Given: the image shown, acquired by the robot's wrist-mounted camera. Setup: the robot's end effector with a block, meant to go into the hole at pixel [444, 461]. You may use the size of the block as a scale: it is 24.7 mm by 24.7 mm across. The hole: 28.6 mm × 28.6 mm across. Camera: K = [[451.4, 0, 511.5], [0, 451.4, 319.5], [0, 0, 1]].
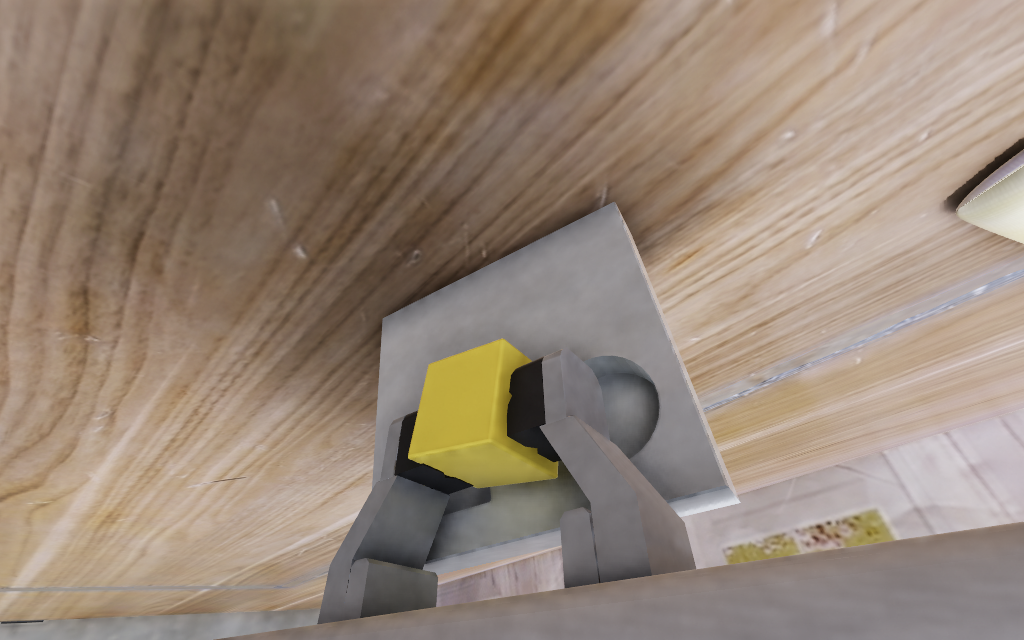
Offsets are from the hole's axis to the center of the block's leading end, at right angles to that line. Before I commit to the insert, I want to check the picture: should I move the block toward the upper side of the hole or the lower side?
Move it toward the lower side in the picture.
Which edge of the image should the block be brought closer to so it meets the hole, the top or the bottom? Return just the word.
bottom
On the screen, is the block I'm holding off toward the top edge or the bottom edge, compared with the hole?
top
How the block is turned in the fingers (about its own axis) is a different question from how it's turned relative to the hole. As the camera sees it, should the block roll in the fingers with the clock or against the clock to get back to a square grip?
against the clock
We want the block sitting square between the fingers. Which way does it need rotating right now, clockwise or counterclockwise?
It needs rotating counterclockwise, by 7°.
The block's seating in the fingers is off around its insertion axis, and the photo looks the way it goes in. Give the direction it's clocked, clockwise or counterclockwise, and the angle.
clockwise, 7°
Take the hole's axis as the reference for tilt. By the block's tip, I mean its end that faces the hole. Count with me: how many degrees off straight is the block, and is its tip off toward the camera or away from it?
9 degrees, toward the camera.
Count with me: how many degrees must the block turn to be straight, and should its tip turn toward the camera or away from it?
9 degrees, away from the camera.
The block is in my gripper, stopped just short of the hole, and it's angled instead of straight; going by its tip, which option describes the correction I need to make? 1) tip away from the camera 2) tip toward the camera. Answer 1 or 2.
1
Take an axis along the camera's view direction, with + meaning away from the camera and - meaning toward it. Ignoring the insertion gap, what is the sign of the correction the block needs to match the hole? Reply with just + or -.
+
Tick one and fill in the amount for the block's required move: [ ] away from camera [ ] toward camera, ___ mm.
Away from camera, 21.7 mm
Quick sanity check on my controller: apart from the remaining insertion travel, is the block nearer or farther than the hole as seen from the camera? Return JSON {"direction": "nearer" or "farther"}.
{"direction": "nearer"}
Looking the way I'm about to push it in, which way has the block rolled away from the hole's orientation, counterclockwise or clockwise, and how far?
Clockwise, 11°.
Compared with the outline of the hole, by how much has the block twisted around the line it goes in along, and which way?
Clockwise, 11°.
